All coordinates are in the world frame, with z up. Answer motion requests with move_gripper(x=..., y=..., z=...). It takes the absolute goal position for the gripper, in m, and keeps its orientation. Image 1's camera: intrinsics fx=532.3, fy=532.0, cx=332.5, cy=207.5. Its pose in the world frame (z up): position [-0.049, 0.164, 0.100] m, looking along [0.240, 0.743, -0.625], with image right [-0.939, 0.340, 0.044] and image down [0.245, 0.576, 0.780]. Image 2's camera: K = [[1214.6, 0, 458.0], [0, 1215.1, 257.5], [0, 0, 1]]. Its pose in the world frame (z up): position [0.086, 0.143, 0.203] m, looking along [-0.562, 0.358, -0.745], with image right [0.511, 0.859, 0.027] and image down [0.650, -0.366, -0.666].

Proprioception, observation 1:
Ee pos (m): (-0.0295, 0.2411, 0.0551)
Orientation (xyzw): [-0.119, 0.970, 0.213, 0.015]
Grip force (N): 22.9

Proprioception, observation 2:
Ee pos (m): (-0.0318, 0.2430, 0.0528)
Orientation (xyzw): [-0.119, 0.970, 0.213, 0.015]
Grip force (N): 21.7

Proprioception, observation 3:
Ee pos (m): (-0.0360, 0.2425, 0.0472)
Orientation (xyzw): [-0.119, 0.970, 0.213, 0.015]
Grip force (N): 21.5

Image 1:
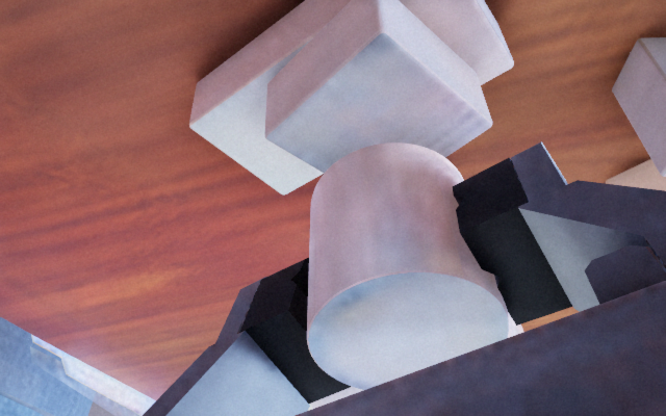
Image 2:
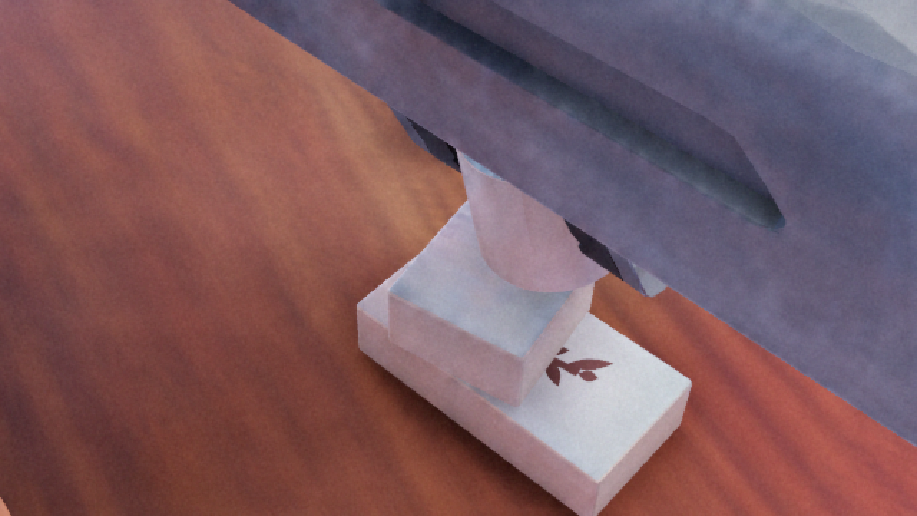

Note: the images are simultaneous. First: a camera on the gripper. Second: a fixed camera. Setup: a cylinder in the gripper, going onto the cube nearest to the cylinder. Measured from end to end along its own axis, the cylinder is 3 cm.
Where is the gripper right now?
(-0.0360, 0.2425, 0.0472)

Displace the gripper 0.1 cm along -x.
move_gripper(x=-0.0370, y=0.2425, z=0.0472)

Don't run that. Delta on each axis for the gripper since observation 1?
(-0.0065, 0.0014, -0.0079)

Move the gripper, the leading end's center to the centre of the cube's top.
move_gripper(x=-0.0382, y=0.2311, z=0.0392)
